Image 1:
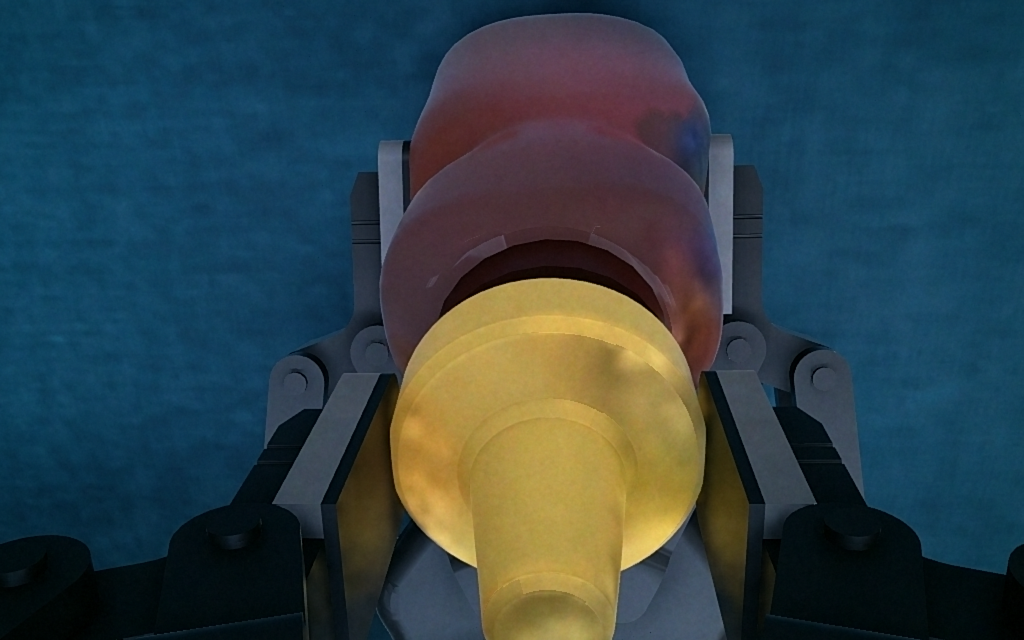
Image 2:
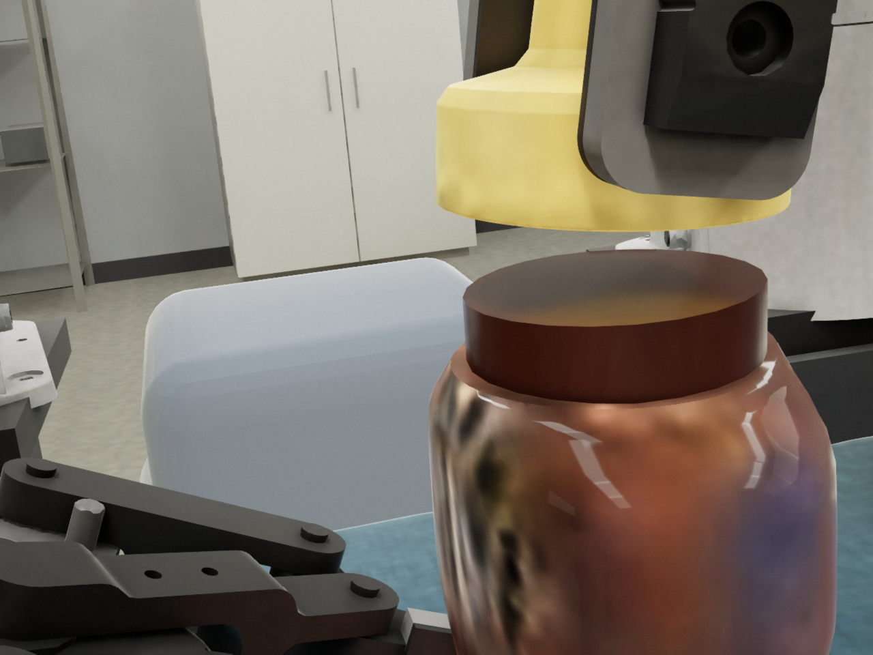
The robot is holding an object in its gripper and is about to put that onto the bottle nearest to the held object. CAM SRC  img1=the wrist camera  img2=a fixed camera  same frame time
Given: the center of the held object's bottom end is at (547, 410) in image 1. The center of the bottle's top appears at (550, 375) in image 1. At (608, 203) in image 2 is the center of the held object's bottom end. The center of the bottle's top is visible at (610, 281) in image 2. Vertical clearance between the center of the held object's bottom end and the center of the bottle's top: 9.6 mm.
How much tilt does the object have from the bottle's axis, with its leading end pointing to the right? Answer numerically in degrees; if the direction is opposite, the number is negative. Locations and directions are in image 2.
-3
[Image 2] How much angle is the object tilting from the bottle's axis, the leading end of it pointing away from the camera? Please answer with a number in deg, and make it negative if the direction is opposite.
0
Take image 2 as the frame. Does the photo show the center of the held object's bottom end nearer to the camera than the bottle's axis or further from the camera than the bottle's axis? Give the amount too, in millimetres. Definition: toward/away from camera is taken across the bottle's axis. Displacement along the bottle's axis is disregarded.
0 mm
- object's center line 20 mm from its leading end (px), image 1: (547, 496)
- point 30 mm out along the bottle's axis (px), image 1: (548, 507)
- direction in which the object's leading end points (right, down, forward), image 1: [0.03, -0.46, 0.89]
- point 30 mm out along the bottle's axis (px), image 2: (598, 30)
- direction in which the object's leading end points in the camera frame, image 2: [0.04, 0.96, 0.27]
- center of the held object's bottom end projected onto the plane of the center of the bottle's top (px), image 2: (612, 280)
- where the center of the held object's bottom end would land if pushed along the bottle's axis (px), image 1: (548, 373)
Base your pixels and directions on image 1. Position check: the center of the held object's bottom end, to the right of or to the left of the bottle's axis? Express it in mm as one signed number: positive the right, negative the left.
0
